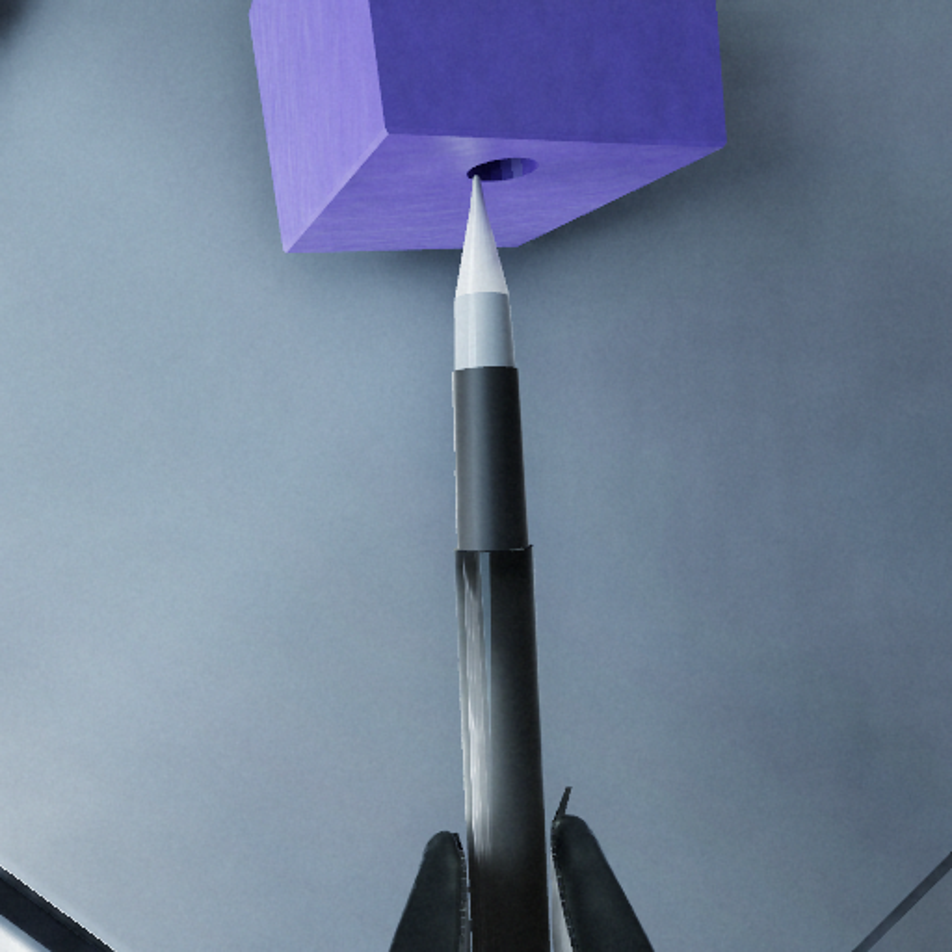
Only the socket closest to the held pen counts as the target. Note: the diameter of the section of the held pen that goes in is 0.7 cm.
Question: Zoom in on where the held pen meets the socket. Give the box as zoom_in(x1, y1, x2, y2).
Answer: zoom_in(280, 90, 590, 400)
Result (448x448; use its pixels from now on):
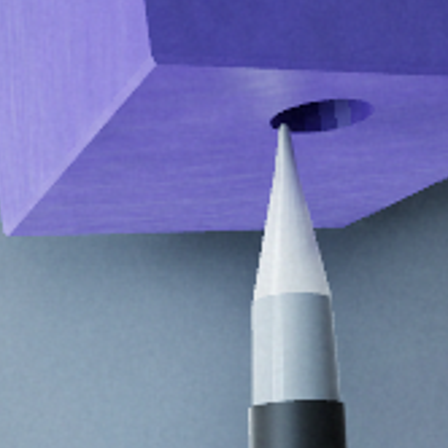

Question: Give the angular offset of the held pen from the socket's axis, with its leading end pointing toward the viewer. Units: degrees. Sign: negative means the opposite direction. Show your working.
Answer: If it were straight, the held pen would be seen about 74° from end-on
It's seen about 68° from end-on
Its rear end leans 74 - 68 = 6° toward the viewer, so its leading end points away from the viewer
Answer: -6

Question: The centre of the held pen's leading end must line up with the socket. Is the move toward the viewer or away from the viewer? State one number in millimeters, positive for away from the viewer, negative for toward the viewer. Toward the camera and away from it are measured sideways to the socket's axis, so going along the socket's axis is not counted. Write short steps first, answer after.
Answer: Leading end at (284, 126), socket at (322, 116)
Gap along the axis ≈ 0.3 mm
Pushed straight in, it lands at (283, 122)
Its miss has a component of 0.4 px away from the viewer
Scale that way ≈ 3.44 px/mm
Offset = 0.4 / 3.44 = 0.1 mm
Answer: -0.1

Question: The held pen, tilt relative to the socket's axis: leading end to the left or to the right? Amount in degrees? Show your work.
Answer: Leading end at (284, 126)
20 mm back along its center line: (294, 359)
If it were straight, that would be at (311, 361)
The difference has a component of 15.7 px to the left
At about 11.55 px/mm, that's 15.7 / 11.55 = 1.4 mm
Its rear end leans asin(1.4 / 20) = 4° that way, so its leading end points to the right
Answer: Right, 4°
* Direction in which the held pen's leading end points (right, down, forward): [-0.04, -1.00, -0.02]
